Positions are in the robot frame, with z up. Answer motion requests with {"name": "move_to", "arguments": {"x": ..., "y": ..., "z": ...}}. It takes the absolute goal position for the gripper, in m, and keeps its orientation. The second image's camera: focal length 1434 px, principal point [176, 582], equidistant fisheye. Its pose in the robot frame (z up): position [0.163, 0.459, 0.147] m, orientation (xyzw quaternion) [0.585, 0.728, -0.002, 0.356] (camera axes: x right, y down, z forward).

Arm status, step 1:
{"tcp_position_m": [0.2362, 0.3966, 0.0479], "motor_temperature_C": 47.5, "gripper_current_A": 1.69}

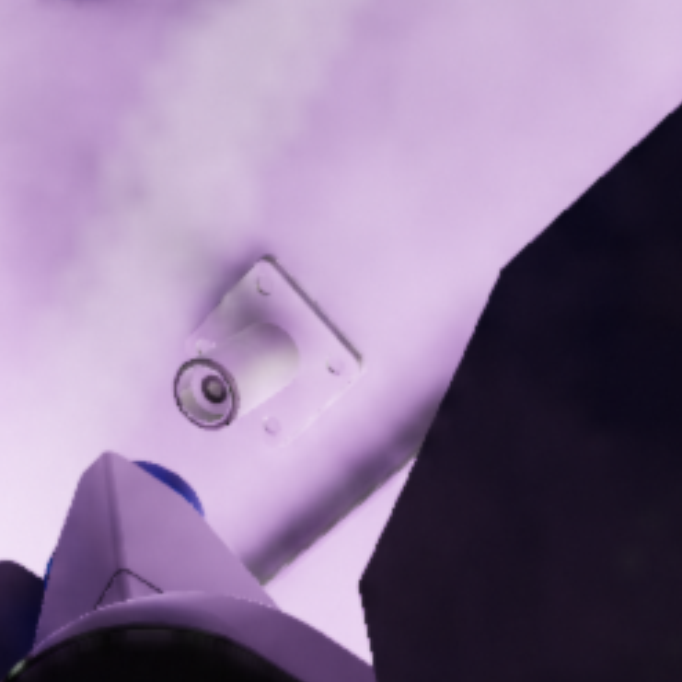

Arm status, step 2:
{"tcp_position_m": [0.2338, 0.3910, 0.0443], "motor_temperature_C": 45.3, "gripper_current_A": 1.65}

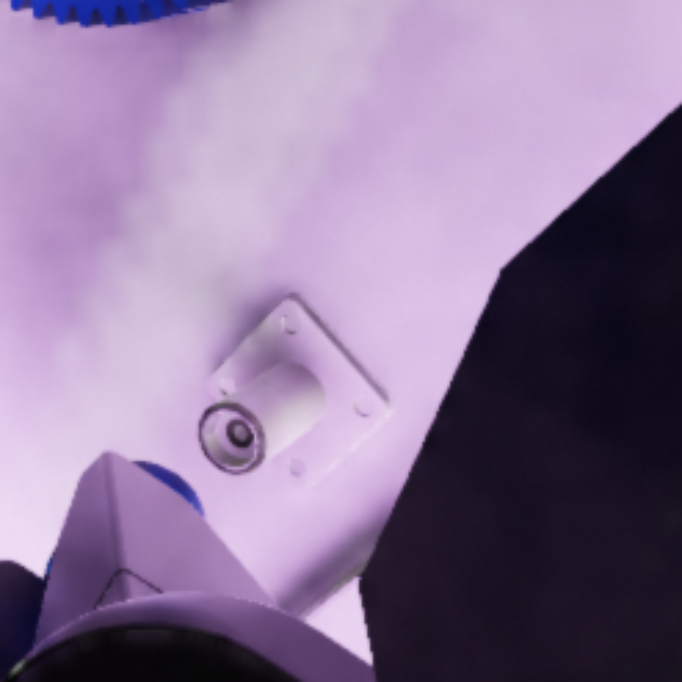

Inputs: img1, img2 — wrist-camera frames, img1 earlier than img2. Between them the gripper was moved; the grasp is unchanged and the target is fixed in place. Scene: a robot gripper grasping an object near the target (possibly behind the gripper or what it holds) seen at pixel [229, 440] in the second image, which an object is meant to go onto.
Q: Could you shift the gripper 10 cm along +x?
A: {"name": "move_to", "arguments": {"x": 0.3338, "y": 0.3910, "z": 0.0443}}
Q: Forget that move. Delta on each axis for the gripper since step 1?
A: [-0.0024, -0.0056, -0.0036]
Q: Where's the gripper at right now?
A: [0.2338, 0.3910, 0.0443]
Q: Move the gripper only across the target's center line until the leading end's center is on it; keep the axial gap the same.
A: {"name": "move_to", "arguments": {"x": 0.2270, "y": 0.3955, "z": 0.0443}}
